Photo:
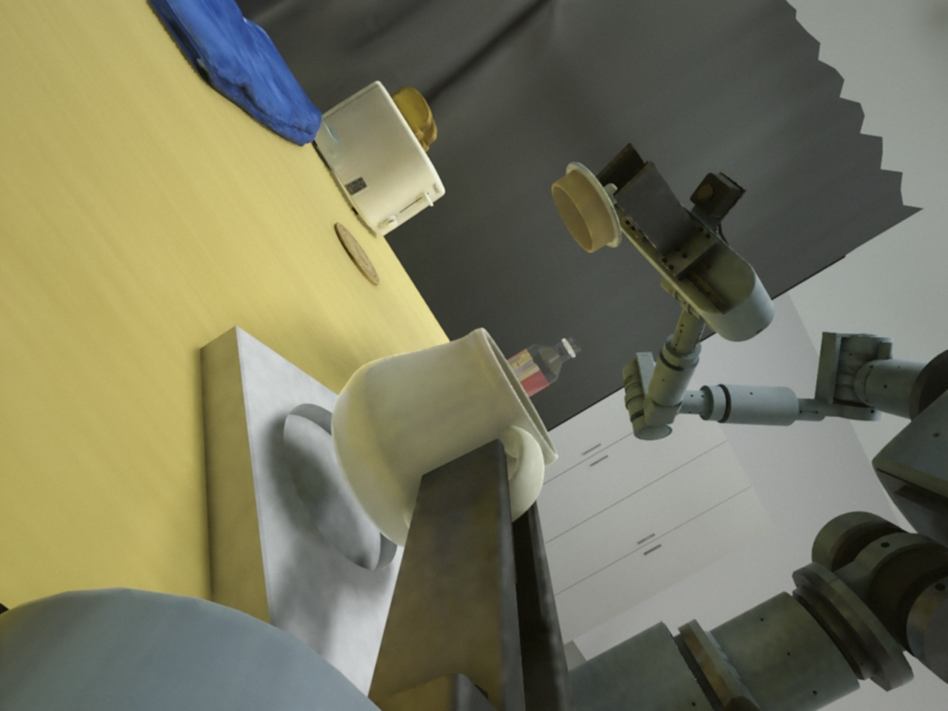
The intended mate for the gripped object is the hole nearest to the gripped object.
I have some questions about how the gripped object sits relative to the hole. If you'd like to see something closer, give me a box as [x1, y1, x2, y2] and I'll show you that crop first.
[210, 301, 620, 711]
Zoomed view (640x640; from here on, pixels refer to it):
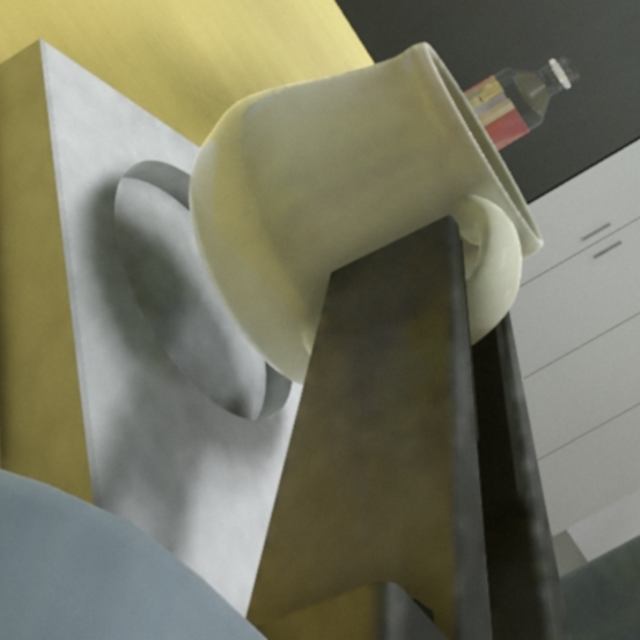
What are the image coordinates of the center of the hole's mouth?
[213, 281]
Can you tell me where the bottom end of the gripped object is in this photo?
[262, 268]
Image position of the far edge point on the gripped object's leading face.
[297, 246]
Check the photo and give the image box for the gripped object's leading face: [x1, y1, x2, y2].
[184, 164, 327, 385]
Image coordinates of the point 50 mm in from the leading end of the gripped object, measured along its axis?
[416, 180]
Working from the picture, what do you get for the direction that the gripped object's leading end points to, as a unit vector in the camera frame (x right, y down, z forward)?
[-0.86, 0.51, 0.11]
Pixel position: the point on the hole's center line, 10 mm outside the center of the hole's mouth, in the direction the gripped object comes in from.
[241, 264]
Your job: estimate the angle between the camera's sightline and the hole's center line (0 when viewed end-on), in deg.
65°
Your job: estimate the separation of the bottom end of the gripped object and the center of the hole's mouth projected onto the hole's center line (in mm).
20 mm
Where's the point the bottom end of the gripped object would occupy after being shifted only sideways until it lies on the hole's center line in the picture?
[268, 248]
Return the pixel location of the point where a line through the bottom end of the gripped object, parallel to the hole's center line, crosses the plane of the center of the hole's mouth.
[203, 303]
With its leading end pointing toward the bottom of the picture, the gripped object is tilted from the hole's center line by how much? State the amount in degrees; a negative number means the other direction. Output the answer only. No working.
-1
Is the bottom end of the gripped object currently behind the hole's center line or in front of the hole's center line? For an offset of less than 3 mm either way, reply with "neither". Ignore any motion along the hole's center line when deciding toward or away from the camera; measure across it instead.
in front
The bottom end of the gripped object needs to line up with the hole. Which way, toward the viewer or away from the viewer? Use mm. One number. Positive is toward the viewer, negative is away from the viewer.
-12
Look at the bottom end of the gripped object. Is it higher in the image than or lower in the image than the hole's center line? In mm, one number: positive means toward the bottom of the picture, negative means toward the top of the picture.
4
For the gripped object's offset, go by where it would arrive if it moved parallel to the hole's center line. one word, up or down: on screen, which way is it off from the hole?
down
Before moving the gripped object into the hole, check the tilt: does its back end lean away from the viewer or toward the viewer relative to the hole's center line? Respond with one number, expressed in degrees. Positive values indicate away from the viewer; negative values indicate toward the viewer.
-2
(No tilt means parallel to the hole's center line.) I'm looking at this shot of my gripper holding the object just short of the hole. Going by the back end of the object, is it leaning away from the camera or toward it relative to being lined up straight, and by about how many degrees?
Toward the camera, 2°
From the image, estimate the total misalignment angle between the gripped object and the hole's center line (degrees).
2°
